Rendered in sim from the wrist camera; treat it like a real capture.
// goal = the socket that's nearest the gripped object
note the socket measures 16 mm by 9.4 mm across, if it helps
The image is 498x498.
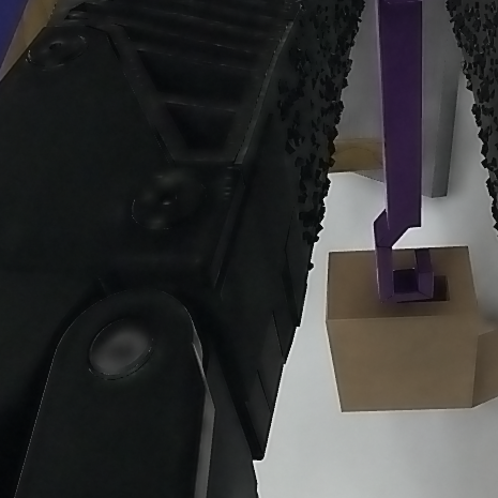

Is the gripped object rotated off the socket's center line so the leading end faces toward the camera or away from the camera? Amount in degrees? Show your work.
If it were straight, the gripped object would be seen about 36° from end-on
It's seen about 35° from end-on
Its tail end leans 36 - 35 = 1° toward the camera, so its leading end points away from the camera
Answer: away, 1°
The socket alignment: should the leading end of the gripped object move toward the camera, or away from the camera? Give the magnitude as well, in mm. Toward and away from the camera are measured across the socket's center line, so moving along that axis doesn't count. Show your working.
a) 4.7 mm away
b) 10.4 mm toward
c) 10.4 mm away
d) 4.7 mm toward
Leading end at (404, 289), socket at (422, 288)
Gap along the axis ≈ 14.0 mm
Pushed straight in, it lands at (405, 318)
Its miss has a component of 29.5 px toward the camera
Scale that way ≈ 2.85 px/mm
Offset = 29.5 / 2.85 = 10.4 mm
Answer: c
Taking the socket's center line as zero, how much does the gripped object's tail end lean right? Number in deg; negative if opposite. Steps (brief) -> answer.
Leading end at (404, 289)
50 mm back along its center line: (401, 158)
If it were straight, that would be at (399, 155)
The difference has a component of 2.1 px right
At about 4.42 px/mm, that's 2.1 / 4.42 = 0.5 mm
Its tail end leans asin(0.5 / 50) = 1° that way, so its leading end points left
Answer: 1
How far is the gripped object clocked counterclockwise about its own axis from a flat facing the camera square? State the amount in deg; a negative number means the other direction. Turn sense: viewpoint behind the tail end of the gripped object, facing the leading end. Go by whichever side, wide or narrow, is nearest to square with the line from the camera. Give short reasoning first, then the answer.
Across its leading end, its midline runs from (378, 291) to (430, 286)
Square to the camera, that would run from (378, 289) to (431, 289)
So it's rolled about 6° counterclockwise
Answer: 6
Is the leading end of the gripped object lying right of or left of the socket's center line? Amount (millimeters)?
left, 5.0 mm
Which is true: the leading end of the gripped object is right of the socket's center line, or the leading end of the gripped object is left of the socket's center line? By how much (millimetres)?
left, 5.0 mm
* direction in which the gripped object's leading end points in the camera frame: [0.07, 0.75, 0.66]
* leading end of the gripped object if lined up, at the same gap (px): (421, 259)
